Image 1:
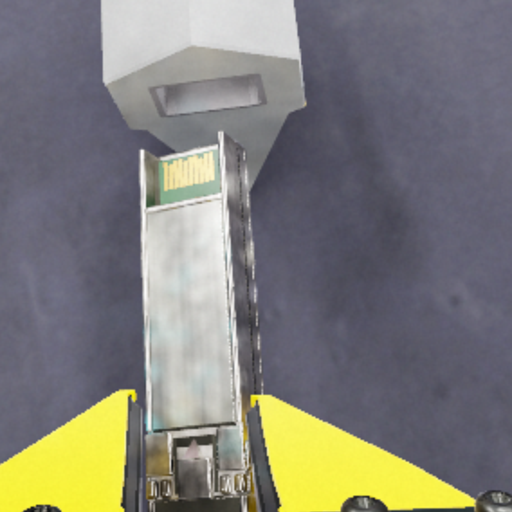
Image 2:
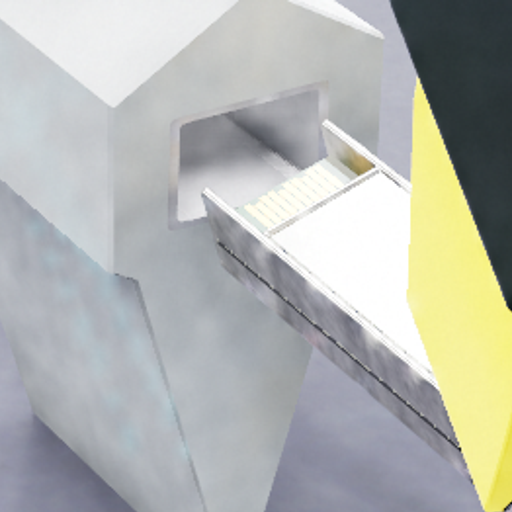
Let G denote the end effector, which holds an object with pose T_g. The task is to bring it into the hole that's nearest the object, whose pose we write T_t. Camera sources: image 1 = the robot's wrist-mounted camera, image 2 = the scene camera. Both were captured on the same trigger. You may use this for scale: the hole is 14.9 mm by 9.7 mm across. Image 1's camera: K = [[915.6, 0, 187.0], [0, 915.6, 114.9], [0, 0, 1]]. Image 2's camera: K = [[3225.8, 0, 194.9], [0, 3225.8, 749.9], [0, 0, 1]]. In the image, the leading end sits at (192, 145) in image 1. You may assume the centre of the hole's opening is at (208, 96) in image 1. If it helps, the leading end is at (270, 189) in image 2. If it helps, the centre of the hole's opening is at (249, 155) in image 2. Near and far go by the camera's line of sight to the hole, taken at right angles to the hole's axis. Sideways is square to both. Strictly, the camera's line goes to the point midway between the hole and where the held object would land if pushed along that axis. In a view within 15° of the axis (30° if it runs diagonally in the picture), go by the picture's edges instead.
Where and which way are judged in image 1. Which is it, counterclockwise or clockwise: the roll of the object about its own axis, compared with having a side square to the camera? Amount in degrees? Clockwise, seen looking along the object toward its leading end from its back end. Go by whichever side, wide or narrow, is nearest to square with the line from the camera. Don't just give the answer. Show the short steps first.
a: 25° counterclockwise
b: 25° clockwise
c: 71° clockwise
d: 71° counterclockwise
Across its leading end, its midline runs from (150, 154) to (235, 135)
Square to the camera, that would run from (145, 147) to (239, 142)
So it's rolled about 25° counterclockwise
=> a
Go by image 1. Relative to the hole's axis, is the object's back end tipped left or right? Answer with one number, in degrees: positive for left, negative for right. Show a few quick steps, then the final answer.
Leading end at (192, 145)
30 mm back along its center line: (202, 353)
If it were straight, that would be at (206, 353)
The difference has a component of 3.4 px left
At about 7.55 px/mm, that's 3.4 / 7.55 = 0.5 mm
Its back end leans asin(0.5 / 30) = 1° that way, so its leading end points right
=> +1
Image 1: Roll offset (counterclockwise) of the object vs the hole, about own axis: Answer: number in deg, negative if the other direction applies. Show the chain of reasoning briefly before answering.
Across its leading end, its midline runs from (150, 154) to (235, 135)
Matched to the hole, that would run from (146, 149) to (238, 140)
So it's rolled about 17° counterclockwise
=> +17
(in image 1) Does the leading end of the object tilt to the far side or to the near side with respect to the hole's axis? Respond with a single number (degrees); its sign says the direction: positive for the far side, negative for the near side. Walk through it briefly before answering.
If it were straight, the object would be seen about 67° from end-on
It's seen about 67° from end-on
Its back end leans 67 - 67 = 0°
=> 0
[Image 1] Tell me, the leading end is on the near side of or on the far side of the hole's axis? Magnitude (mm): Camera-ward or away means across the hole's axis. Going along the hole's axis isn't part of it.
near side, 0.8 mm
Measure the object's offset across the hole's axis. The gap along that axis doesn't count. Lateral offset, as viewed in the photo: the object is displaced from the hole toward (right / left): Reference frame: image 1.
Left
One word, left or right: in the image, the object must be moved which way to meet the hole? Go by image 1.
right
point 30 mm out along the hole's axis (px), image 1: (224, 292)
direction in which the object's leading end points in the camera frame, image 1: [-0.04, -0.91, 0.42]
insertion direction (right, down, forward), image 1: [-0.06, -0.90, 0.42]
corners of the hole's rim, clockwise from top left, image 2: (178, 124), (321, 87), (316, 185), (177, 223)
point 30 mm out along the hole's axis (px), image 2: (438, 302)
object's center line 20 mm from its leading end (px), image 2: (394, 290)
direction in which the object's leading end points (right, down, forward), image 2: [-0.50, -0.54, 0.68]
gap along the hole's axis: 8.1 mm
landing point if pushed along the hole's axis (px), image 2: (222, 151)
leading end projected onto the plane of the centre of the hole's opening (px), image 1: (188, 95)
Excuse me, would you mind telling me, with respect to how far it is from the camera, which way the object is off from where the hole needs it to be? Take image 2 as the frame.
Too near the camera
